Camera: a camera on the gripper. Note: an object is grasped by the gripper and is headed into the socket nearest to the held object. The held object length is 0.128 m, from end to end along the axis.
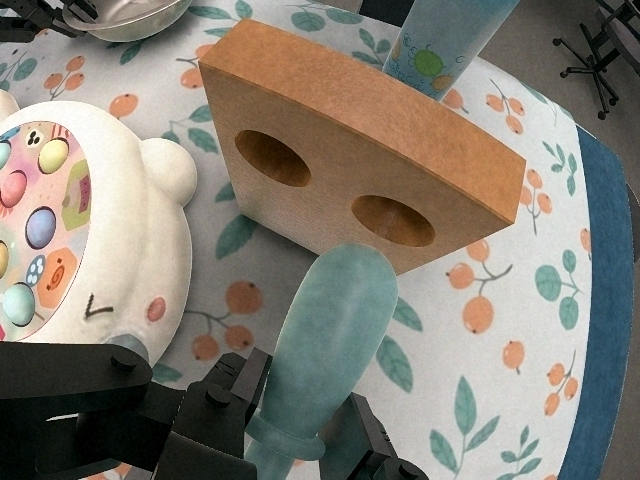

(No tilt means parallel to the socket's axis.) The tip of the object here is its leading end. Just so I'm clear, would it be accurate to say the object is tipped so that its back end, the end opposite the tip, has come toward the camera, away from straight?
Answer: Yes
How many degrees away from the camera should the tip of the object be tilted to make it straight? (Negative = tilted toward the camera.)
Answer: -4°
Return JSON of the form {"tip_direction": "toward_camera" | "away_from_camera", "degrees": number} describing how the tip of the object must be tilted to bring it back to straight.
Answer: {"tip_direction": "toward_camera", "degrees": 4}
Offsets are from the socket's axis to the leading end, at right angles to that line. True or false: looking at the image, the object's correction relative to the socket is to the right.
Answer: True
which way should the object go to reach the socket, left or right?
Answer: right
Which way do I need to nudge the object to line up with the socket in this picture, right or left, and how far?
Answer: Right, 3.4 mm
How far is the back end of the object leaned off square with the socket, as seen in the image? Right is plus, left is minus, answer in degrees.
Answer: 2°
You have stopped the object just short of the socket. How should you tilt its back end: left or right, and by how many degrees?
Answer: Left, 2°
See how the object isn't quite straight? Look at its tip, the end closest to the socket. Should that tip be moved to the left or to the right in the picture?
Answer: Right
